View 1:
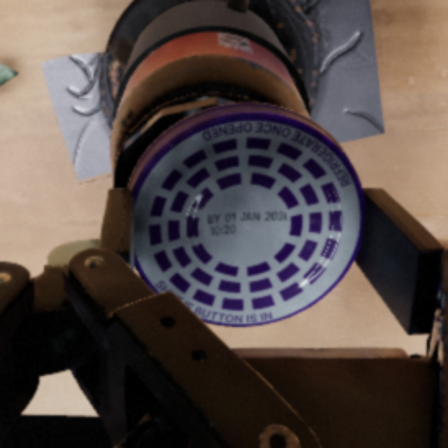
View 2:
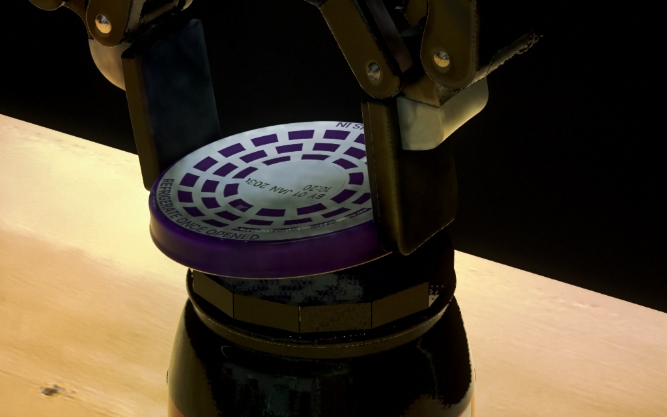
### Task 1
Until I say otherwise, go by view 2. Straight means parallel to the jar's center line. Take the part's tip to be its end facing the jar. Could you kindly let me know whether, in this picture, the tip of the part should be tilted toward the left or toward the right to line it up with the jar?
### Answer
The tip should be tilted toward the left.
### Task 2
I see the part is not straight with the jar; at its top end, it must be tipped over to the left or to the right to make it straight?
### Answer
It must be tipped to the right.
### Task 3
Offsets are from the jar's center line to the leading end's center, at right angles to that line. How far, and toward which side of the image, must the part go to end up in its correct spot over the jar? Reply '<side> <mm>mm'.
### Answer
right 5.3mm
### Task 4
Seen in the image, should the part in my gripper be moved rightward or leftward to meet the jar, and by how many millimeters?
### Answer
Rightward, 5.3 mm
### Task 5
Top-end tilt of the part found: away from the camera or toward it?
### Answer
The top end is tilted 2° away from the camera.
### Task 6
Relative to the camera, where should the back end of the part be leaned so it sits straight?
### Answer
Toward the camera
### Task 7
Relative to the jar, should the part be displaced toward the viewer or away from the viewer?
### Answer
Toward the viewer
